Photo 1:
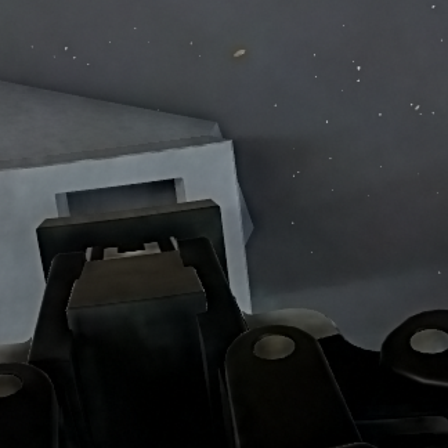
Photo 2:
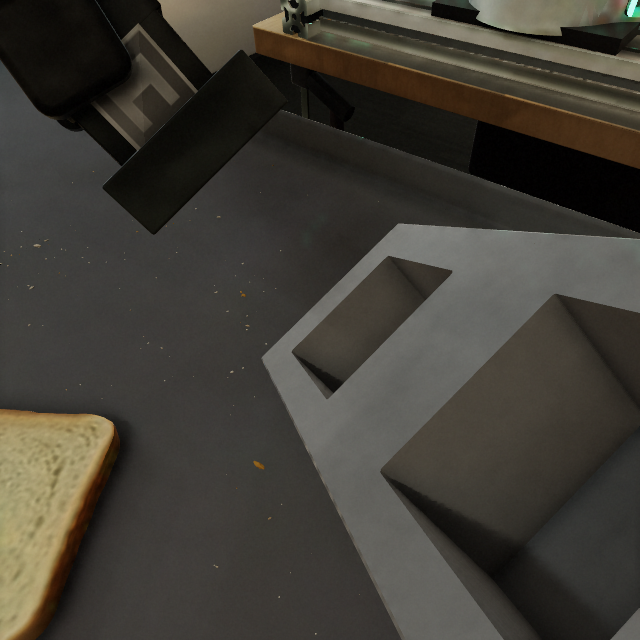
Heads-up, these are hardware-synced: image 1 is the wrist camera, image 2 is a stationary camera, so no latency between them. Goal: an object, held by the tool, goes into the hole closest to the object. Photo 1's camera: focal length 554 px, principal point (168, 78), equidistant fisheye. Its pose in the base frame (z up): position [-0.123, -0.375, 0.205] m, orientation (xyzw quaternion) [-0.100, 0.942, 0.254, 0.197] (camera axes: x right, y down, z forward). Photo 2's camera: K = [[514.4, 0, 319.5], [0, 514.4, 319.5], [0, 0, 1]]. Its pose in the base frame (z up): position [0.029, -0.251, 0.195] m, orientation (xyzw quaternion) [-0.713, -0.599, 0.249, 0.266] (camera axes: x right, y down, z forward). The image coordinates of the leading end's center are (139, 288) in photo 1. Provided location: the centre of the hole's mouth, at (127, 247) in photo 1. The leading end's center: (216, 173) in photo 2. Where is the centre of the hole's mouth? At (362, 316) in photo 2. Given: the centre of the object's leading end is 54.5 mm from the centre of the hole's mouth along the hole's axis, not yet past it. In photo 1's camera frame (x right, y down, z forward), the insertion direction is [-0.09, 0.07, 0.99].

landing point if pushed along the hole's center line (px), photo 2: (354, 321)
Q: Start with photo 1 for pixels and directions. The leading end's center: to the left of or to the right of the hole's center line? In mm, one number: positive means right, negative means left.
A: 1.6
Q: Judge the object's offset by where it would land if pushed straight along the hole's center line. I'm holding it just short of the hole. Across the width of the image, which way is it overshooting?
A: To the right.
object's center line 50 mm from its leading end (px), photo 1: (148, 371)
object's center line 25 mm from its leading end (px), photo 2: (139, 93)
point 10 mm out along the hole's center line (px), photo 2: (339, 291)
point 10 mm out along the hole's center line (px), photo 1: (128, 254)
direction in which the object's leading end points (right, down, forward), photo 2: [0.67, 0.67, 0.33]
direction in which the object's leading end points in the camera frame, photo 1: [-0.08, 0.09, 0.99]
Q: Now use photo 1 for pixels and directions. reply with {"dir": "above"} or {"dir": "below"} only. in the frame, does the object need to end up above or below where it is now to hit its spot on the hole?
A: {"dir": "below"}
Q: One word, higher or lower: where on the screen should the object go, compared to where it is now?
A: lower
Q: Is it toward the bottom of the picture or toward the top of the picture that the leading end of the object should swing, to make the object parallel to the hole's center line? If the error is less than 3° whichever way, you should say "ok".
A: ok
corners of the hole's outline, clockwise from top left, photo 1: (55, 193), (184, 176), (199, 296), (74, 313)
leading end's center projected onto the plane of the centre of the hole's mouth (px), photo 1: (132, 240)
